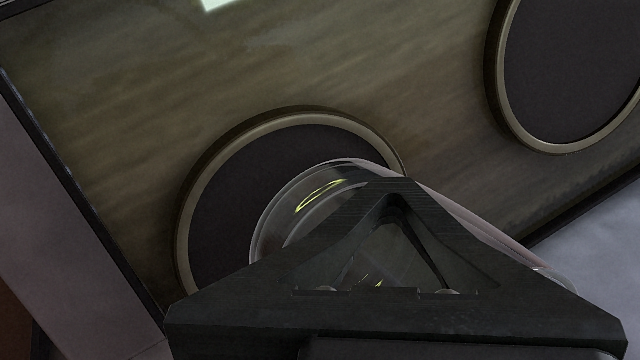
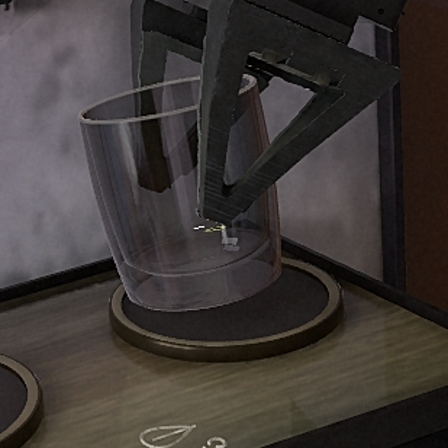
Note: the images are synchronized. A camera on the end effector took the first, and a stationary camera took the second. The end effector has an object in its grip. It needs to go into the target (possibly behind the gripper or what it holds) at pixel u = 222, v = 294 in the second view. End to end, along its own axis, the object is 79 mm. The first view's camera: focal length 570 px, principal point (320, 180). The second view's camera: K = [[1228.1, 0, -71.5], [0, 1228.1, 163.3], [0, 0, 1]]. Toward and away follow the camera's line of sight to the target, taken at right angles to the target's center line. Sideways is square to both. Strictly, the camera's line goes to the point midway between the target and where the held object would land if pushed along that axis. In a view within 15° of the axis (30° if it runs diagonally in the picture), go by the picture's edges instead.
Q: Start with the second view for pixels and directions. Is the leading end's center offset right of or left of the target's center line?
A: left
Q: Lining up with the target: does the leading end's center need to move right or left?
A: right
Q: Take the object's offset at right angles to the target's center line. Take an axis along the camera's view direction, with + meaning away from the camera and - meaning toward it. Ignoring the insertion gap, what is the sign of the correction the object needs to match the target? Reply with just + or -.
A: +
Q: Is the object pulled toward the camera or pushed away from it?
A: pulled
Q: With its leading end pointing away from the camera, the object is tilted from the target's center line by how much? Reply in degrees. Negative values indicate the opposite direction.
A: -5
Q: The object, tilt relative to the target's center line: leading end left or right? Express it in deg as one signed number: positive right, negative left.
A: +7
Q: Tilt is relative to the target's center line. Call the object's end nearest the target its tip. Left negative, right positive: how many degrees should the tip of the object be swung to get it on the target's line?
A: -7°
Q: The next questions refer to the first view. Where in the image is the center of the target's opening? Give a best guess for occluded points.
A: (302, 234)
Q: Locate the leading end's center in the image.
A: (328, 236)
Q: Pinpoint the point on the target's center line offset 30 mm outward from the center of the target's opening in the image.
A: (337, 274)
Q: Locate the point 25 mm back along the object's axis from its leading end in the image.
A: (366, 273)
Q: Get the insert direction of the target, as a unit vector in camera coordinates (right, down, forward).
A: [-0.40, -0.34, 0.85]
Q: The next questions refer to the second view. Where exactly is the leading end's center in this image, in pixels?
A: (204, 283)
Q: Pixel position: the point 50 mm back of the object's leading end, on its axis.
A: (179, 166)
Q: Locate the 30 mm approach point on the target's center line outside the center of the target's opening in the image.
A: (217, 226)
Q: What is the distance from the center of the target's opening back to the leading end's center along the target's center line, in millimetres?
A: 6.3 mm
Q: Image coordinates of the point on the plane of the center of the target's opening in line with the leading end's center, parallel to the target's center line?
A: (205, 298)
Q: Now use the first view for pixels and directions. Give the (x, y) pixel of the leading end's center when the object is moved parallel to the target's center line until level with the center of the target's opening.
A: (321, 228)
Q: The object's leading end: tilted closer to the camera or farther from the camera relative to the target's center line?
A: closer
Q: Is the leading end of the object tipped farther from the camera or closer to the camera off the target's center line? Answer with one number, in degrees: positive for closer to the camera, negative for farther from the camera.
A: +8
